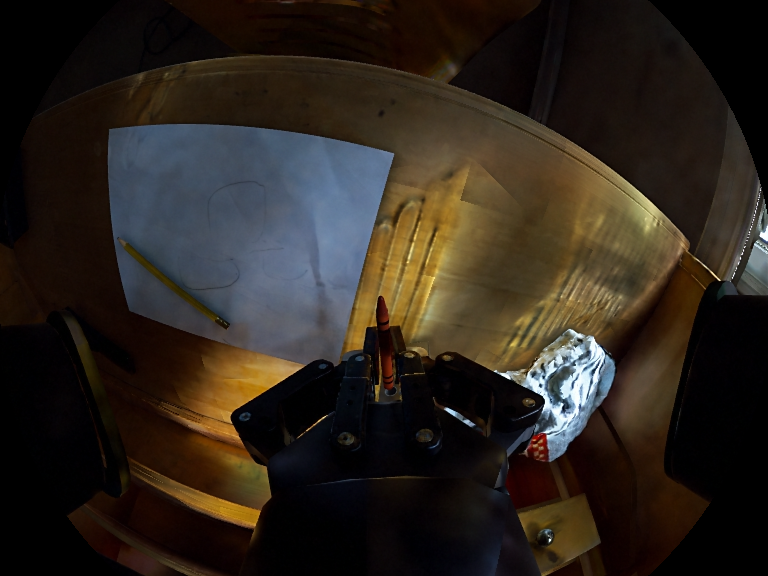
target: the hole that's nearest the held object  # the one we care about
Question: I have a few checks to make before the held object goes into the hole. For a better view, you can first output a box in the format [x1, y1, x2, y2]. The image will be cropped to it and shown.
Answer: [340, 340, 440, 440]
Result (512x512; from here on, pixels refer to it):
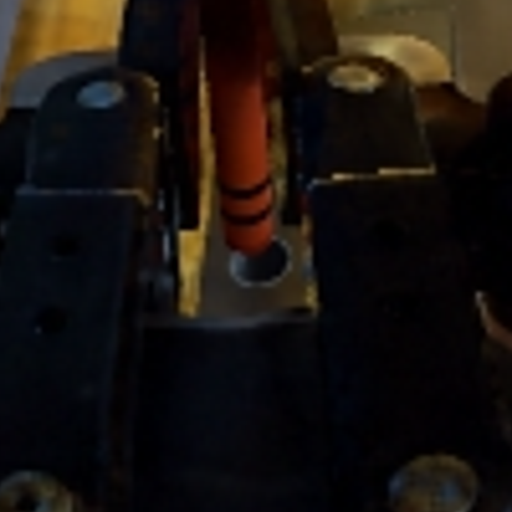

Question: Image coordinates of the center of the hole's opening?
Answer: (260, 261)

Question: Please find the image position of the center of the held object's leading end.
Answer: (248, 237)

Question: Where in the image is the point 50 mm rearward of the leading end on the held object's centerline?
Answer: (227, 5)

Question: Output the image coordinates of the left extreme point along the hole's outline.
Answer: (233, 270)

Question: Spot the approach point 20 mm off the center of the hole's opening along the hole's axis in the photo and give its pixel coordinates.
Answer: (234, 184)

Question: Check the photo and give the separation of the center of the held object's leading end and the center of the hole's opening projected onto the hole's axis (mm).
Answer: 8.9 mm

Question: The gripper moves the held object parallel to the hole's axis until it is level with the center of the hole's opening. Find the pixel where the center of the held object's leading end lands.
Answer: (259, 270)

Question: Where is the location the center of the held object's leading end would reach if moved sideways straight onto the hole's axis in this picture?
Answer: (249, 228)

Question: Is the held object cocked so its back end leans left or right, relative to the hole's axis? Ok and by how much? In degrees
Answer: right, 8°

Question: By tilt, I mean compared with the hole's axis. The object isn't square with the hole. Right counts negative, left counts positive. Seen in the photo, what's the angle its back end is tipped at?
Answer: -8°
